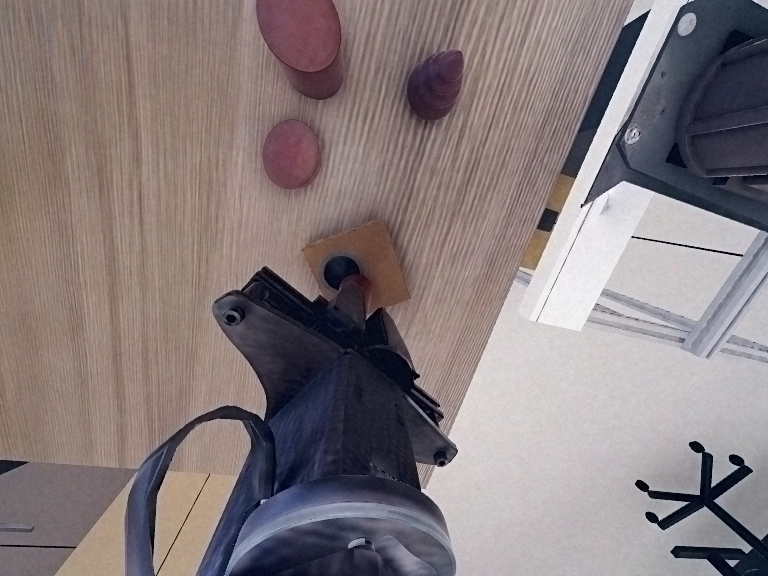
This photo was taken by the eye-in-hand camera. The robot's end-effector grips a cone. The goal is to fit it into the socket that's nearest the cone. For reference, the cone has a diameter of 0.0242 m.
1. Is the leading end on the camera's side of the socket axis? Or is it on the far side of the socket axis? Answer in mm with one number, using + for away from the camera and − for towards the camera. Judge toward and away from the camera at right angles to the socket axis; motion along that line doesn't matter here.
11.5

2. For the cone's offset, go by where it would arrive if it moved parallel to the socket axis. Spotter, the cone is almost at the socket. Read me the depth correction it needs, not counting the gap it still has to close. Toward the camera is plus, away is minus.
+11.5 mm

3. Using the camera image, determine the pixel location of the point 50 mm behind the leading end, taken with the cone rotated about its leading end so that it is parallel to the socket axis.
(356, 320)

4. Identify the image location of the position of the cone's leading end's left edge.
(339, 288)

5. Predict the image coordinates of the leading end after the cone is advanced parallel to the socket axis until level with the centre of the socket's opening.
(356, 289)

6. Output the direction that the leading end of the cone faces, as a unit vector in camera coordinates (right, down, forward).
[-0.12, -0.31, 0.94]

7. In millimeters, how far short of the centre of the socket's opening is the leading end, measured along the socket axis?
Hard to tell from this far: about 0 to 9 mm. A closer look would settle it.

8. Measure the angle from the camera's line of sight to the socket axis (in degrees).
16 degrees

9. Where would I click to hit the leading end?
(356, 289)

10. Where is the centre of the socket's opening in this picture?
(341, 273)
